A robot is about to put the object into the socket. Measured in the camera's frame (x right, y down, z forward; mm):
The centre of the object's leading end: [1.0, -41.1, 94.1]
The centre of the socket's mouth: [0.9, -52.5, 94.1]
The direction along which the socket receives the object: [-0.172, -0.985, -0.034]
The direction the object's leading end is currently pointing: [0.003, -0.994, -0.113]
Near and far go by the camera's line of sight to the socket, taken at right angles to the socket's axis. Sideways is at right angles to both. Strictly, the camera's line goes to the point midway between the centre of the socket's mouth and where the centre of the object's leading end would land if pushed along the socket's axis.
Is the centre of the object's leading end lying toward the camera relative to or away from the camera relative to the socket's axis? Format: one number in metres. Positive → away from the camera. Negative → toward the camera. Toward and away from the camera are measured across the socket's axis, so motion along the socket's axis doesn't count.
-0.0005

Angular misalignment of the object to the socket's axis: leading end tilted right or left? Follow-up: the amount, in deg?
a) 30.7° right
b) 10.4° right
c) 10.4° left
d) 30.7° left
b

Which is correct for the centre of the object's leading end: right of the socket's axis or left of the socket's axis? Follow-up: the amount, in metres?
left, 0.0018 m

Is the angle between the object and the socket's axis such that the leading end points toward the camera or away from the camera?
toward
